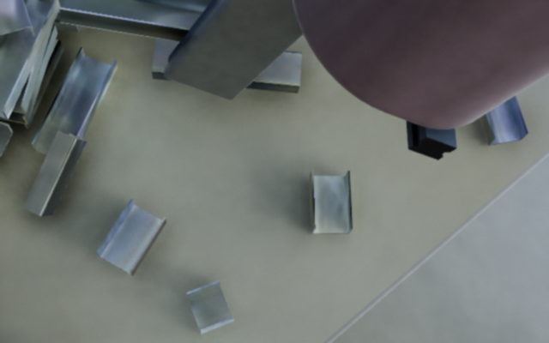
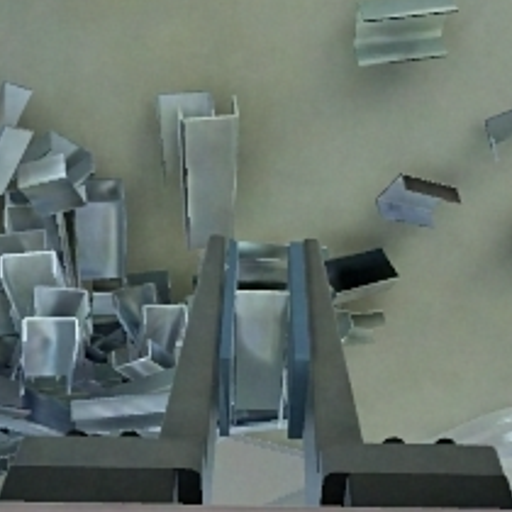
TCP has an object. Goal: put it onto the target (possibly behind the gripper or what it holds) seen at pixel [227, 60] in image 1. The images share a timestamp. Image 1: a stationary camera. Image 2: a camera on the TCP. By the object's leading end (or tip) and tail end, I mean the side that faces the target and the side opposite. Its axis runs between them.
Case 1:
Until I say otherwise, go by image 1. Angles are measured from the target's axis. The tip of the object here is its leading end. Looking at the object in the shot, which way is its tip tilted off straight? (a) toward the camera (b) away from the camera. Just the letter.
a
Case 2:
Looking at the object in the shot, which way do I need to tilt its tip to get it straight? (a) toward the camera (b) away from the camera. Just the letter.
b
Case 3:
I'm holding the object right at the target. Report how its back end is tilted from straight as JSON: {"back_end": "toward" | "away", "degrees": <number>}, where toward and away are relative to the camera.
{"back_end": "away", "degrees": 9}
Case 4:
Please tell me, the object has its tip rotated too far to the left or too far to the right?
Too far to the left.
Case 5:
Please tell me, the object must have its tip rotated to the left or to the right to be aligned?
To the right.
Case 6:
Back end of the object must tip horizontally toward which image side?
Left
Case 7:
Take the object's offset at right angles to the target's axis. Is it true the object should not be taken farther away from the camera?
No
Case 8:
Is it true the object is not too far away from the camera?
Yes
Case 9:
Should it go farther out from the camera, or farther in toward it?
Farther out from the camera, 5 mm.
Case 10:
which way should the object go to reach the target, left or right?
right
